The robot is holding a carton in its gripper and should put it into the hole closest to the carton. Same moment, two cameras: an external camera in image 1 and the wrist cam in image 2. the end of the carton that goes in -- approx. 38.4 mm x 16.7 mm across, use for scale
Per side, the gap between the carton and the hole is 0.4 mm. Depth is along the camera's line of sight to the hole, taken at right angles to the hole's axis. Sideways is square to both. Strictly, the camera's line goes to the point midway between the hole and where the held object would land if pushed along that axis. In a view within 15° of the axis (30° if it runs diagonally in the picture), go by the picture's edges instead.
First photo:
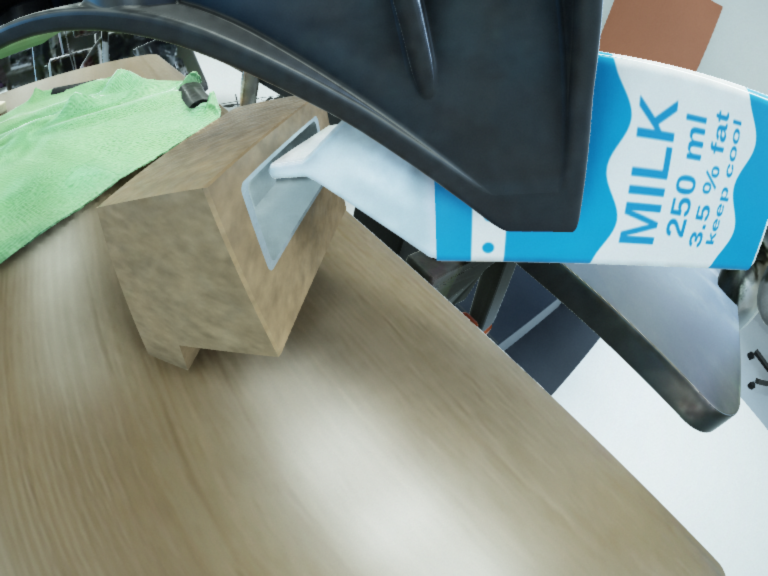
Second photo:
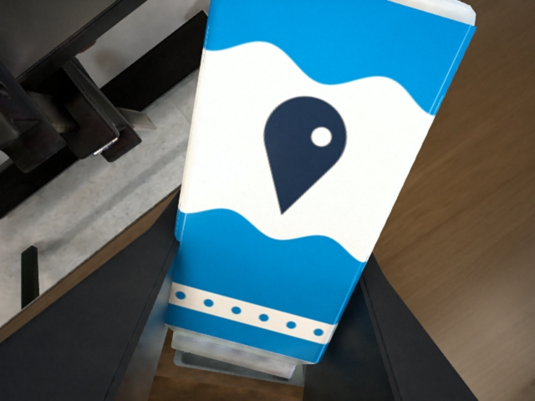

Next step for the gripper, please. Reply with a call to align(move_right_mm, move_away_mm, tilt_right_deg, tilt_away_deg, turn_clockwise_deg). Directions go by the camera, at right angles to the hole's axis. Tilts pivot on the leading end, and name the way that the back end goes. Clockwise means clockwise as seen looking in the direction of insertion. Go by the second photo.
align(2.9, 7.2, 1, 0, -7)

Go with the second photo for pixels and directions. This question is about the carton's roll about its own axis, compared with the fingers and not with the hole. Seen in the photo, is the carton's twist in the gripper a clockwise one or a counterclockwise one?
It's a clockwise twist.

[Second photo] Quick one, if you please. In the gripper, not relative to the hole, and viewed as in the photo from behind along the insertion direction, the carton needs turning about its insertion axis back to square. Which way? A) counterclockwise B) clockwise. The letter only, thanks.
A

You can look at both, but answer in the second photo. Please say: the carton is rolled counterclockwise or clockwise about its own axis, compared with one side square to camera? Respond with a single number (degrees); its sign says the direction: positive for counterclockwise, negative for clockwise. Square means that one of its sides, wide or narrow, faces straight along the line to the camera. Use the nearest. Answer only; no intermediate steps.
4
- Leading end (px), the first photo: (302, 147)
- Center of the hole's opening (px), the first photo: (295, 180)
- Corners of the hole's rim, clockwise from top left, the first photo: (245, 185), (314, 118), (327, 177), (273, 263)
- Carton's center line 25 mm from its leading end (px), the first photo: (412, 139)
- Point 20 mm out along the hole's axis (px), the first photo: (381, 174)
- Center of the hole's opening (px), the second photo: (244, 350)
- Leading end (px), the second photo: (231, 361)
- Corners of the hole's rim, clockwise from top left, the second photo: (189, 320), (299, 339), (304, 384), (180, 364)
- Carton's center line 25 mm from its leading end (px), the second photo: (248, 302)
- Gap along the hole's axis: 1.6 mm
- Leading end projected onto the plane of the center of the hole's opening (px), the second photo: (230, 365)
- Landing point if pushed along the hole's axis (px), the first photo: (296, 147)

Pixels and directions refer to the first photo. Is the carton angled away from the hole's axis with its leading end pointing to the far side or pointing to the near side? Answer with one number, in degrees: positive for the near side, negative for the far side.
1

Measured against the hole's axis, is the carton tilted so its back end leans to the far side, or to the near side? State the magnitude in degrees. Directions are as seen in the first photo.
1 degree to the far side
